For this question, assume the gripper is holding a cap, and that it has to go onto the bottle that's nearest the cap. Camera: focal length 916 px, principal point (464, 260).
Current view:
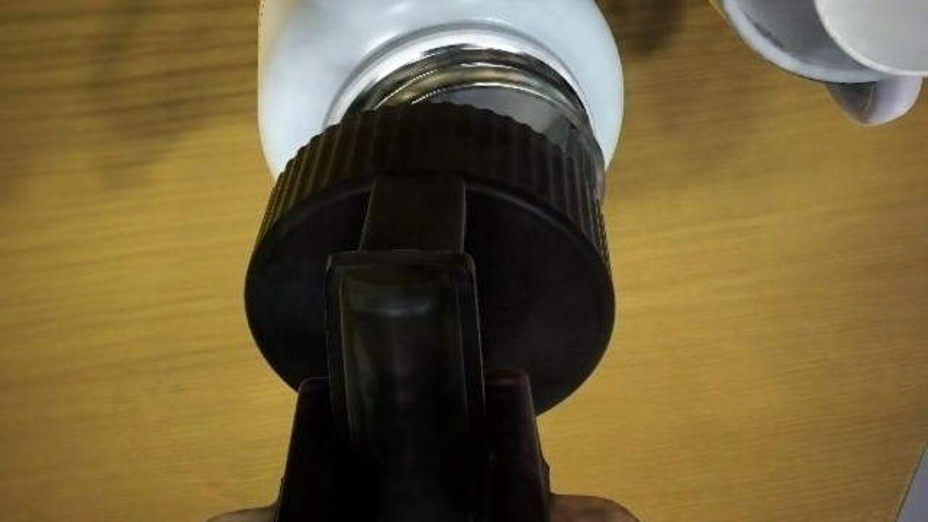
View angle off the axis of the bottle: 35°
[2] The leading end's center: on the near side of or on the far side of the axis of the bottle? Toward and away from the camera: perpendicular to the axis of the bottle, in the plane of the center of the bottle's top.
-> Near side
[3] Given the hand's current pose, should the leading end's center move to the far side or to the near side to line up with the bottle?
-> Far side
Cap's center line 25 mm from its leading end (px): (428, 333)
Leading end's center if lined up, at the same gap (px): (486, 241)
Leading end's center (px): (435, 244)
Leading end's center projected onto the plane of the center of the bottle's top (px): (426, 207)
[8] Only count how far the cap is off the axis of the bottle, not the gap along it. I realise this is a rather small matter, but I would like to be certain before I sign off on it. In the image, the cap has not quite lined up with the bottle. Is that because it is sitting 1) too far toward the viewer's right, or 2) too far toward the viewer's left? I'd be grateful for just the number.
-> 2
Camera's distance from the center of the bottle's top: 19.8 cm
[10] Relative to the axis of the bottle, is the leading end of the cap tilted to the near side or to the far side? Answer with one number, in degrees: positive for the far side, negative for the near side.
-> -2
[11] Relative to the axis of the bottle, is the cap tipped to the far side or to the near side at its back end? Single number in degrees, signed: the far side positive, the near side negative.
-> 2
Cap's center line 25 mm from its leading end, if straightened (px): (454, 324)
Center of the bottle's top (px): (474, 205)
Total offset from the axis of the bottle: 10.5 mm
